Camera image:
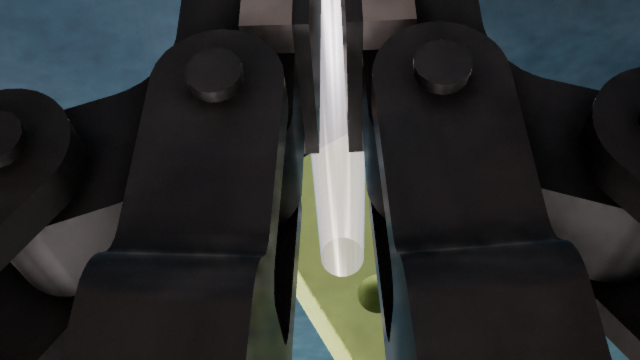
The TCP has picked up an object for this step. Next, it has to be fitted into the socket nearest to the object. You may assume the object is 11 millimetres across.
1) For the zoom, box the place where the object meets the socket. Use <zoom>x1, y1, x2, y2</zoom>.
<zoom>250, 150, 460, 360</zoom>
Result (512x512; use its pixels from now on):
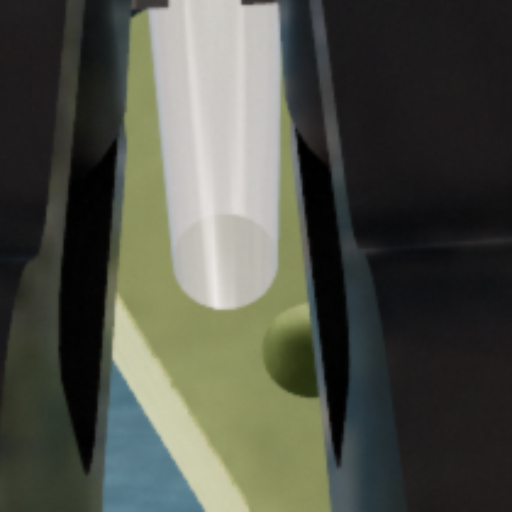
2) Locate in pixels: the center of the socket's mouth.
(312, 349)
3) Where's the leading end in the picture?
(225, 260)
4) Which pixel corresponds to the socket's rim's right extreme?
(363, 343)
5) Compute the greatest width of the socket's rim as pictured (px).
102
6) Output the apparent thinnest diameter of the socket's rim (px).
94
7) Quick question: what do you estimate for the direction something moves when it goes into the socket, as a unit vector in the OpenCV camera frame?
[0.10, 0.52, 0.85]
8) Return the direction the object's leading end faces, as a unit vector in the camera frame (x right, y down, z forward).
[0.04, 0.52, 0.85]
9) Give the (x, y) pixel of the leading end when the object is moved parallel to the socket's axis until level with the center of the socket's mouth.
(242, 360)
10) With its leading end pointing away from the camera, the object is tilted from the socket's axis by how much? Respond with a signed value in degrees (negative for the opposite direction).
+1
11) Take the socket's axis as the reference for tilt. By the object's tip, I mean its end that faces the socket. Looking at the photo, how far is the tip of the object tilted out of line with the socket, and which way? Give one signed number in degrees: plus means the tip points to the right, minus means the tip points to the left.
-3°
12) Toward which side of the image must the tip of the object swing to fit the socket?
Right
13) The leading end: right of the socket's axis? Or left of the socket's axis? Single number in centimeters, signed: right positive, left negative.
-0.8
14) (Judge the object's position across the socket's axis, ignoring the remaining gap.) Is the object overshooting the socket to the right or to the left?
left
